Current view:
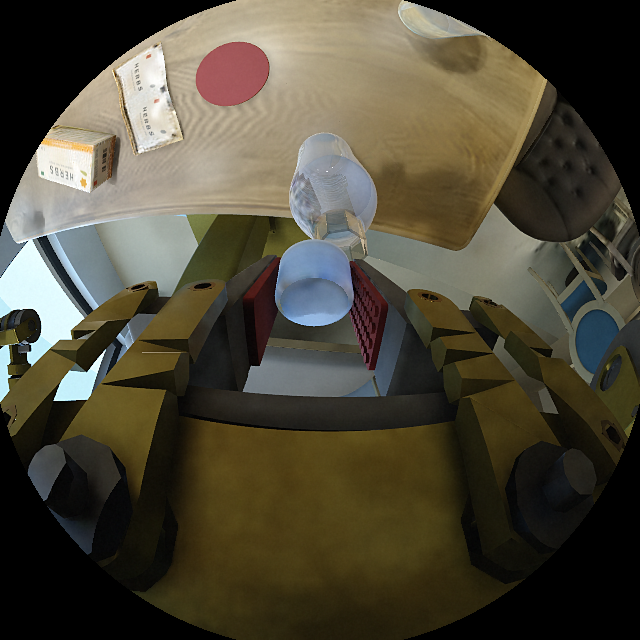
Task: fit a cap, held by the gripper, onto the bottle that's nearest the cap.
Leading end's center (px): (314, 268)
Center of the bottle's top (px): (342, 251)
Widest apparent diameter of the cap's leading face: 70 px
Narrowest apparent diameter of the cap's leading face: 55 px
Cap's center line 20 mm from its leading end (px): (314, 299)
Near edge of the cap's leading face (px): (310, 238)
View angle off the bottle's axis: 37°
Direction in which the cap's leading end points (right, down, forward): [-0.01, -0.77, 0.64]
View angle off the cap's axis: 37°
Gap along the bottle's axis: 10.2 mm
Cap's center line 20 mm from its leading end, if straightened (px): (314, 301)
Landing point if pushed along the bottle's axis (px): (314, 254)
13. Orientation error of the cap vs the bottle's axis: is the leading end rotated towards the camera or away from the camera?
Away
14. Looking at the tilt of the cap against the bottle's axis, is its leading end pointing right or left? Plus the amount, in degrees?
0°
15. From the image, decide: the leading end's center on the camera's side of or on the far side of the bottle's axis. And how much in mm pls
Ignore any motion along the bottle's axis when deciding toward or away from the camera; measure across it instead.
Far side, 1.0 mm
